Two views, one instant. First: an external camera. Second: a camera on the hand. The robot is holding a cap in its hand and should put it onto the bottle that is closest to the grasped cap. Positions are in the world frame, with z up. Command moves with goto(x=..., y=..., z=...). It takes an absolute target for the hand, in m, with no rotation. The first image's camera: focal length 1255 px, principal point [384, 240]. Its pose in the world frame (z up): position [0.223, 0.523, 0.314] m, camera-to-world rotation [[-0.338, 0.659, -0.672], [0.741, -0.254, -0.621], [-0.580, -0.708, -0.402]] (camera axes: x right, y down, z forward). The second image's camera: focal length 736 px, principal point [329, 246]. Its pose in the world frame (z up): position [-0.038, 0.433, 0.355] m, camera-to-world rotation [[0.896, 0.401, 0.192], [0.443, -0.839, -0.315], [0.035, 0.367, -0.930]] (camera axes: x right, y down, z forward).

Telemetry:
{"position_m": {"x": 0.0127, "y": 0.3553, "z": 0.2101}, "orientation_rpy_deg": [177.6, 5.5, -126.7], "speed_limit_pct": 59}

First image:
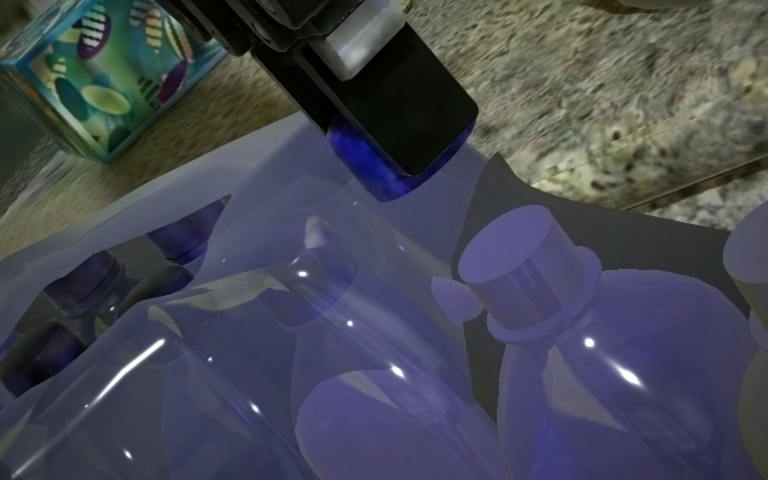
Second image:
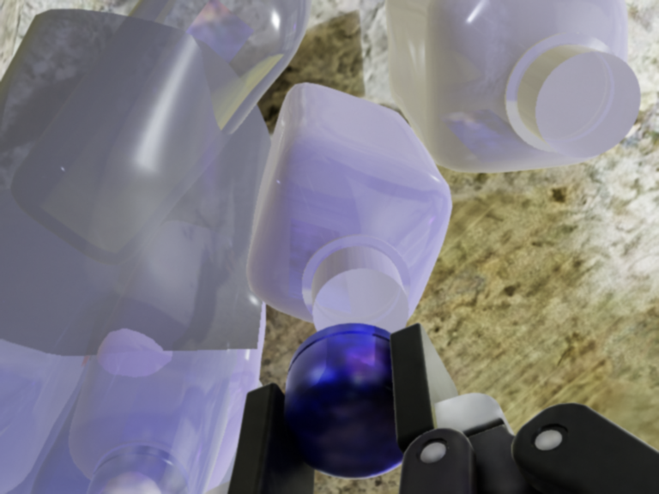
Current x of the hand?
0.0127 m

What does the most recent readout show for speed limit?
59%
